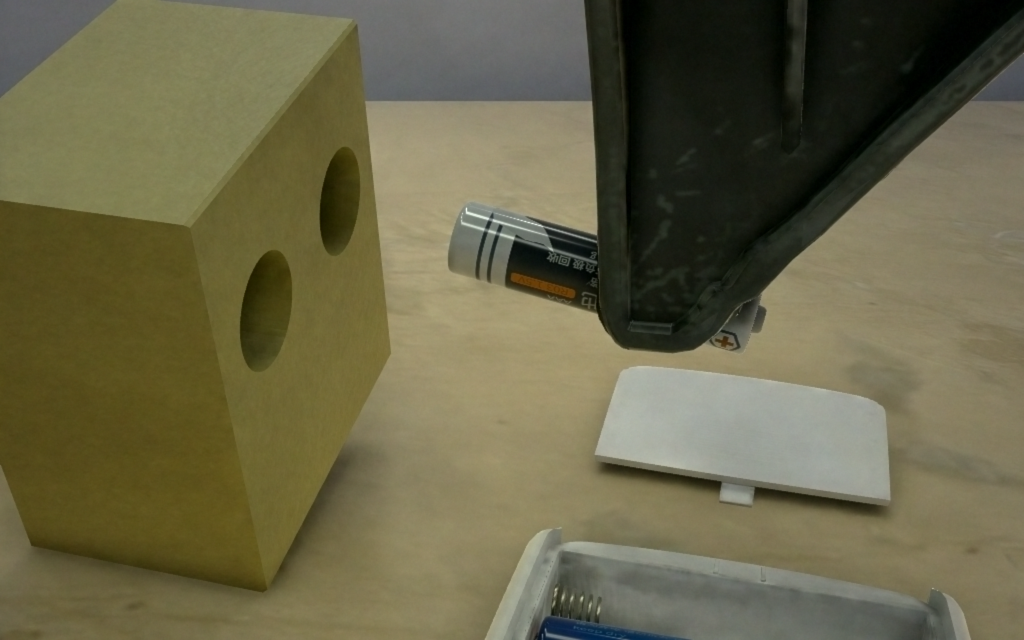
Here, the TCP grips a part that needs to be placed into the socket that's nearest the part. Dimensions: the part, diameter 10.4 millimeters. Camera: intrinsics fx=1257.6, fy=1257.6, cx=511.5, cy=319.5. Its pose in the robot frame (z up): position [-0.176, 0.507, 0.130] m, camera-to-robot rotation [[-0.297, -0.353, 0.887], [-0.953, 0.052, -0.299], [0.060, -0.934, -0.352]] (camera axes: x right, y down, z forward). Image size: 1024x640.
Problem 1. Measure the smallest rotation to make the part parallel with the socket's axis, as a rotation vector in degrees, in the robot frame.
[-7, 4, 0]
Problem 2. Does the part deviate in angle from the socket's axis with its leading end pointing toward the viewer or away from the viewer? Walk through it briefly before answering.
If it were straight, the part would be seen about 75° from end-on
It's seen about 77° from end-on
Its back end leans 77 - 75 = 2° away from the viewer, so its leading end points toward the viewer
So: toward
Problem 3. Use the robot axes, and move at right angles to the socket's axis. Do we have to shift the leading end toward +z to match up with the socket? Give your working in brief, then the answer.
Move toward the bottom of the picture ≈ -2.6 mm, along [-0.25, 0.15, -0.96]
Move away from the viewer ≈ -1.2 mm, along [0.81, -0.50, -0.29]
z: -2.6 × -0.96 + -1.2 × -0.29 = 2.8 mm
So: yes
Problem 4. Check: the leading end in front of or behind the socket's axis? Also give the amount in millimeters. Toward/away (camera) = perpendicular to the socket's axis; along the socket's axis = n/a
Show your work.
Leading end at (458, 235), socket at (340, 201)
Gap along the axis ≈ 17.4 mm
Pushed straight in, it lands at (341, 220)
Its miss has a component of 3.0 px away from the viewer
Scale that way ≈ 2.49 px/mm
Offset = 3.0 / 2.49 = 1.2 mm
So: behind, 1.2 mm
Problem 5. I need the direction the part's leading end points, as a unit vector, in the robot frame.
[0.52, 0.84, 0.14]
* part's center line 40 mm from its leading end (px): (737, 313)
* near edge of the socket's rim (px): (320, 198)
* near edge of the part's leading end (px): (449, 235)
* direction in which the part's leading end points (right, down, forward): [-0.95, -0.27, 0.16]
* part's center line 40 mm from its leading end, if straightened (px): (746, 273)
